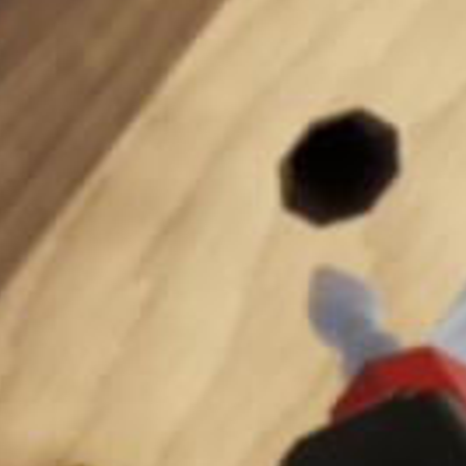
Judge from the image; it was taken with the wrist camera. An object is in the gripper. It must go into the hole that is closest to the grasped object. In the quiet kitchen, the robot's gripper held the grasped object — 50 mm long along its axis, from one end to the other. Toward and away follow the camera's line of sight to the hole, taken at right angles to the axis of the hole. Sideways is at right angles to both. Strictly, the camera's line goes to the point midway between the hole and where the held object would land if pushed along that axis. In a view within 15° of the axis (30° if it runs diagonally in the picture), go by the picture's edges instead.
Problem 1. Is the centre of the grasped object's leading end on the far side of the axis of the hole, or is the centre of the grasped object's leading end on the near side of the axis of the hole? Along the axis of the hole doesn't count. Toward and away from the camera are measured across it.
near side
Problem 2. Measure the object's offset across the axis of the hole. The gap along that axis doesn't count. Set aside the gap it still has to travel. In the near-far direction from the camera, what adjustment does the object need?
Move it farther from the camera.
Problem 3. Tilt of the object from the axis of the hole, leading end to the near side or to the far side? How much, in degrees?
8° to the far side
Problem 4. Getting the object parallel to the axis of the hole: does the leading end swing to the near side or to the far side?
near side
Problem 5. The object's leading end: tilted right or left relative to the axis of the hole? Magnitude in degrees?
3° right
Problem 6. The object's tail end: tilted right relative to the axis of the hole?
no
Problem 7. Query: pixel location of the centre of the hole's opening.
(339, 168)
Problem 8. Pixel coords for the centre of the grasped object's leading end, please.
(321, 275)
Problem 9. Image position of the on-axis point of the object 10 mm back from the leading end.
(368, 354)
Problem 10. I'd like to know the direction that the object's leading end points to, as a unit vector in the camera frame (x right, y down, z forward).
[-0.31, -0.36, 0.88]
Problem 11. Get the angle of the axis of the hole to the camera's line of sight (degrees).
40
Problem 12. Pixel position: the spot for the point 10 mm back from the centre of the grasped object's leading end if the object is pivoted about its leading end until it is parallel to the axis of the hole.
(385, 364)
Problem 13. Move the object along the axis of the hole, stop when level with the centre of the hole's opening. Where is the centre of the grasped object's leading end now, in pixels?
(247, 170)
